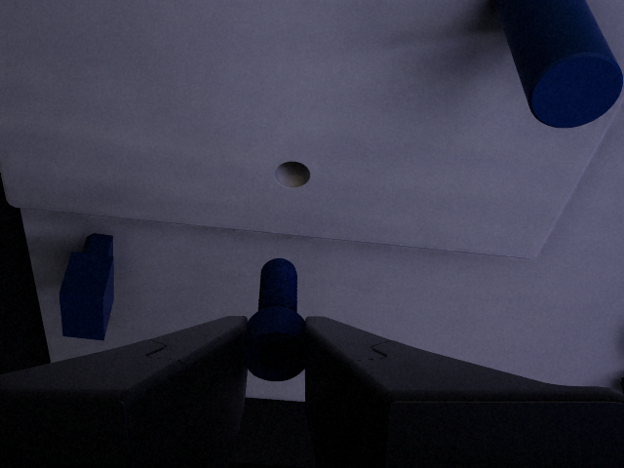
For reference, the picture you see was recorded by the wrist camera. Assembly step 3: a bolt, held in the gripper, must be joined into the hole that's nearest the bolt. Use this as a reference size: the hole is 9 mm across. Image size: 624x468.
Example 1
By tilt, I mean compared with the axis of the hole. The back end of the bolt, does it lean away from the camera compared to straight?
No

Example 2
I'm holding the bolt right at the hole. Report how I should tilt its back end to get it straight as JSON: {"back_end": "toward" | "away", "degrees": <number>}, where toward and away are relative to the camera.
{"back_end": "away", "degrees": 15}

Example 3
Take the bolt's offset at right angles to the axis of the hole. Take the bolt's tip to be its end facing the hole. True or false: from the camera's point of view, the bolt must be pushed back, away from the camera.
True

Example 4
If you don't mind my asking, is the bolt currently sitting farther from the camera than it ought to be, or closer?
closer
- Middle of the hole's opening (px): (292, 175)
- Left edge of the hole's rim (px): (274, 174)
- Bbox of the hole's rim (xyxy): [275, 162, 309, 187]
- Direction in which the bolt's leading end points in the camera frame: [-0.02, -0.52, 0.86]
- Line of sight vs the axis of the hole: 42°
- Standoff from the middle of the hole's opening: 35.9 mm
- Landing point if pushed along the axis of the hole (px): (283, 166)
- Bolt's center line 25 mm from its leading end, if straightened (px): (275, 368)
